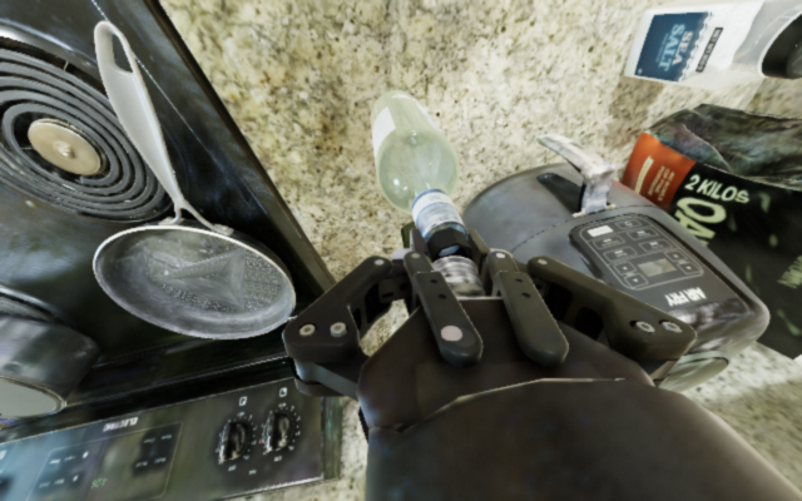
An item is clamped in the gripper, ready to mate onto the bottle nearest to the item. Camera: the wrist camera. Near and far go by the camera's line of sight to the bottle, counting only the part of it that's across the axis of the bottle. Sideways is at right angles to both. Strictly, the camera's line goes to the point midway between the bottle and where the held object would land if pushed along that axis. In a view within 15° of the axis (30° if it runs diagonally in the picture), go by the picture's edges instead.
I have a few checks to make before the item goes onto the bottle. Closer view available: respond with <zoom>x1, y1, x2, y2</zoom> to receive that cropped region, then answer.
<zoom>380, 200, 510, 330</zoom>
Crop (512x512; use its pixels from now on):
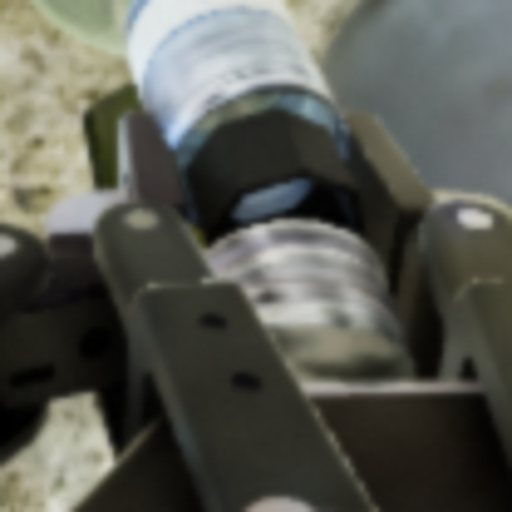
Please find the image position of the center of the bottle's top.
[285, 235]
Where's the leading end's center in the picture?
[278, 294]
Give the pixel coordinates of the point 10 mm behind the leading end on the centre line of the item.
[290, 349]
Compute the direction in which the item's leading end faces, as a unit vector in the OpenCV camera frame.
[-0.01, -0.66, 0.75]
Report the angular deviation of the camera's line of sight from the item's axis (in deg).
48.0
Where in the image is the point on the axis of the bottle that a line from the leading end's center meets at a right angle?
[298, 267]
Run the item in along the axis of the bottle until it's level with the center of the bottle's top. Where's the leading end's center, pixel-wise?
[267, 262]
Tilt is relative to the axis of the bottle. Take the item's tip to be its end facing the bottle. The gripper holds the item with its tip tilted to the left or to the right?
The tip is tilted to the right.
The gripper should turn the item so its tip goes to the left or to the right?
So the tip goes to the left.
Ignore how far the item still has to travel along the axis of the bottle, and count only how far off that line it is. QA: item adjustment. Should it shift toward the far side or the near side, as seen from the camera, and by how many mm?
Near side, 4.0 mm
